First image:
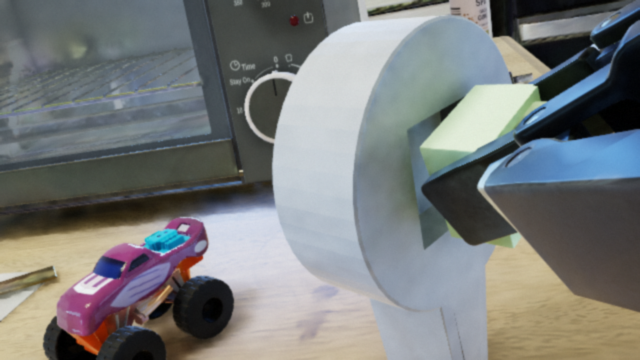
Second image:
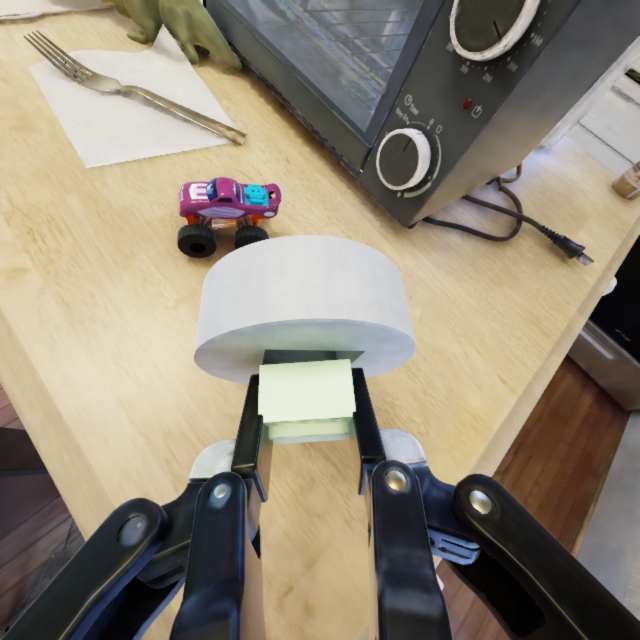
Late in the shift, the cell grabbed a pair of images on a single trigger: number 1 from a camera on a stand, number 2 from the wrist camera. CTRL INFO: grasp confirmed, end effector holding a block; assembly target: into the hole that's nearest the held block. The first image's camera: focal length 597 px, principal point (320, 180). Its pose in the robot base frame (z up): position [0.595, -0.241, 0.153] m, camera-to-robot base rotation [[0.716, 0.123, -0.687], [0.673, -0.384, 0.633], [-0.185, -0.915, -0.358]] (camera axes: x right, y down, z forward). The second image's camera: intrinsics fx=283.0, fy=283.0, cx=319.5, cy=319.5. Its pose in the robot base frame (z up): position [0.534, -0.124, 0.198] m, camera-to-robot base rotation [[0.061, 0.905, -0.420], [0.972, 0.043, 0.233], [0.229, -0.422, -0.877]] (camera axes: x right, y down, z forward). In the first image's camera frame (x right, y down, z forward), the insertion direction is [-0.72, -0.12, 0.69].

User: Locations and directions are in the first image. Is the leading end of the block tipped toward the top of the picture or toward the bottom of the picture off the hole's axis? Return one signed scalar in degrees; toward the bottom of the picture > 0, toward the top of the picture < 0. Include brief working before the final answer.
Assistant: Leading end at (463, 160)
10 mm back along its center line: (495, 163)
If it were straight, that would be at (495, 164)
The difference has a component of 1.0 px toward the top of the picture
At about 3.63 px/mm, that's 1.0 / 3.63 = 0.3 mm
Its back end leans asin(0.3 / 10) = 2° that way, so its leading end points toward the bottom of the picture
Answer: 2
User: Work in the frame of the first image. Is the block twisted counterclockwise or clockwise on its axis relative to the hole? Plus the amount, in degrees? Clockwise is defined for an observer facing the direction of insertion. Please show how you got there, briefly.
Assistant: Across its leading end, its midline runs from (448, 114) to (476, 203)
Matched to the hole, that would run from (455, 108) to (470, 210)
So it's rolled about 14° counterclockwise
Answer: 14° counterclockwise
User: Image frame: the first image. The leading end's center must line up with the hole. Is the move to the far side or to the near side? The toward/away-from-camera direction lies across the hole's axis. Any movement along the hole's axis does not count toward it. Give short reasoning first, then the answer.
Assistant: The first image: leading end at (463, 160), hole at (451, 167)
The second image: leading end at (307, 374), hole at (307, 364)
Let g be the gap along the axis, d the offset away from the first image's camera, and s the offset downward in the first image
s ≈ -2.4 mm
In the first image it looks 3.1 mm out along the axis: 0.85 g + 0.52 d = 3.1
In the second image it looks -0.2 mm across the axis (right is positive): 0.8 d - 0.6 s = -0.2
Solving: g = 4.9 mm, d = -2.0 mm
Answer: Far side
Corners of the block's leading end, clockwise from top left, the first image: (475, 84), (500, 171), (451, 237), (418, 147)
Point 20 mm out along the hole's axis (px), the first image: (514, 175)
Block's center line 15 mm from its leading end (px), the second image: (309, 413)
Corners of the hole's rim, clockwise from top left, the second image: (264, 349), (365, 351), (337, 375), (260, 376)
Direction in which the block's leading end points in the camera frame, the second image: [-0.06, -0.89, 0.45]
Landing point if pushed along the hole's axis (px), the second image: (307, 362)
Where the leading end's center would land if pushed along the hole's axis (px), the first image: (448, 158)
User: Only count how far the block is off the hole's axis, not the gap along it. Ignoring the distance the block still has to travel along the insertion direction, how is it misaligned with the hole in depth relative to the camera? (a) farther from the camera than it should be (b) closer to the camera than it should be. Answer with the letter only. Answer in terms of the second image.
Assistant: b
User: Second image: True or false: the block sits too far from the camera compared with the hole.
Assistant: False
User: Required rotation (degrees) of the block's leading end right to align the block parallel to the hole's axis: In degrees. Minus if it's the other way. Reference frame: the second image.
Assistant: 0
